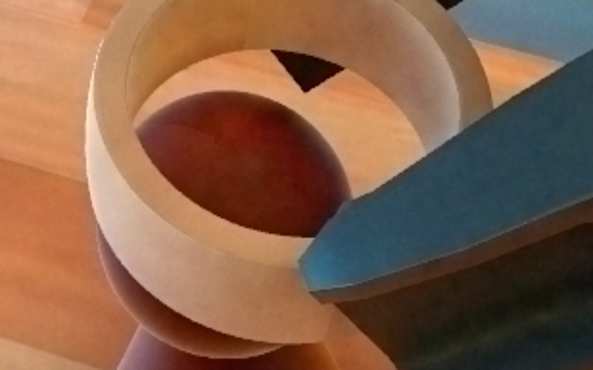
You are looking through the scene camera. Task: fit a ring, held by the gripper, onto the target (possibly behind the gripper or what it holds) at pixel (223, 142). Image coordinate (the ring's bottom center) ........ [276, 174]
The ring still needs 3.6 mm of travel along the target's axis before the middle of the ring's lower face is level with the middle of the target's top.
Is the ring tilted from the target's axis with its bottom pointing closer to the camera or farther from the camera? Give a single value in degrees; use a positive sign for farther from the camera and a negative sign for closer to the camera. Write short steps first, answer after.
Bottom at [276, 174]
10 mm back along its center line: [287, 122]
If it were straight, that would be at [277, 119]
The difference has a component of 2.0 px closer to the camera
At about 7.8 px/mm, that's 2.0 / 7.8 = 0.3 mm
Its rear end leans asin(0.3 / 10) = 2° that way, so its bottom points farther from the camera
So: +2
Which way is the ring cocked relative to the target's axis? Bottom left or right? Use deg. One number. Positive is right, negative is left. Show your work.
Bottom at [276, 174]
10 mm back along its center line: [287, 122]
If it were straight, that would be at [277, 119]
The difference has a component of 9.4 px right
At about 9.7 px/mm, that's 9.4 / 9.7 = 1.0 mm
Its rear end leans asin(1.0 / 10) = 6° that way, so its bottom points left
So: -6
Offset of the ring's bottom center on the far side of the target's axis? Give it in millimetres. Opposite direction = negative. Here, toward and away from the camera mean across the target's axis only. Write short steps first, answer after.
Bottom at [276, 174], target at [223, 142]
Gap along the axis ≈ 3.6 mm
Pushed straight on, it lands at [276, 193]
Its miss has a component of 50.1 px closer to the camera
Scale that way ≈ 7.44 px/mm
Offset = 50.1 / 7.44 = 6.7 mm
So: -6.7
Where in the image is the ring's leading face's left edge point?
[87, 162]
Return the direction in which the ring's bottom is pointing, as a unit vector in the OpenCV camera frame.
[-0.04, 0.63, 0.78]
